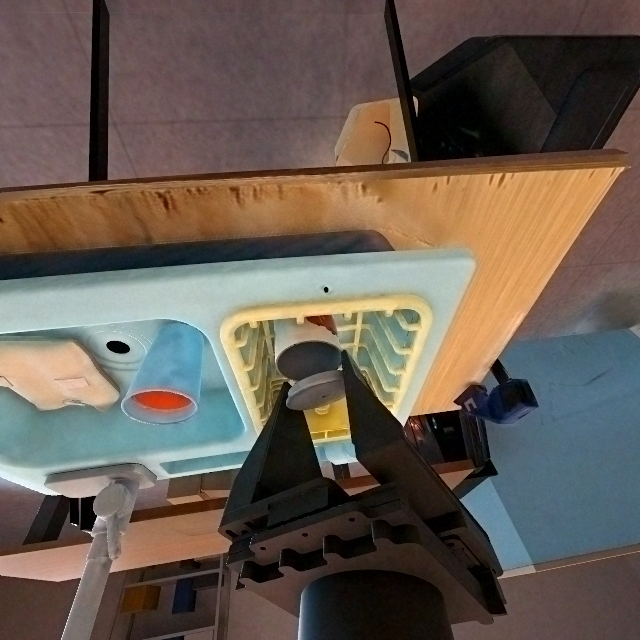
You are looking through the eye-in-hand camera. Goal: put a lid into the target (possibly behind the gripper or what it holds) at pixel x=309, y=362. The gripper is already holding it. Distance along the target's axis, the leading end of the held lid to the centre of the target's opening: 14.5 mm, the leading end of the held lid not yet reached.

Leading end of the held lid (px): [319, 385]
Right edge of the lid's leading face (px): [350, 376]
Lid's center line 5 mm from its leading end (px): [322, 392]
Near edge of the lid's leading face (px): [319, 372]
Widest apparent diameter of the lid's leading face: 65 px
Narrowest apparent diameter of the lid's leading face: 22 px
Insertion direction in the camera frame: [-0.14, -0.70, 0.71]
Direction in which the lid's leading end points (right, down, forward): [-0.28, -0.81, 0.52]
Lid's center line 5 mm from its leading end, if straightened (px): [321, 392]
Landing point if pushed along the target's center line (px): [316, 366]

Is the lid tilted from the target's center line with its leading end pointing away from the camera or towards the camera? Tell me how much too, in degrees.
Towards, 12.7°

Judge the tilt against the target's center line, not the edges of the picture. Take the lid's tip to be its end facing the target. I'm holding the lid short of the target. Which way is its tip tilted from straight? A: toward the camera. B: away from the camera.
A

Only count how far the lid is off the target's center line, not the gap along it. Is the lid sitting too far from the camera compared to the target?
Yes
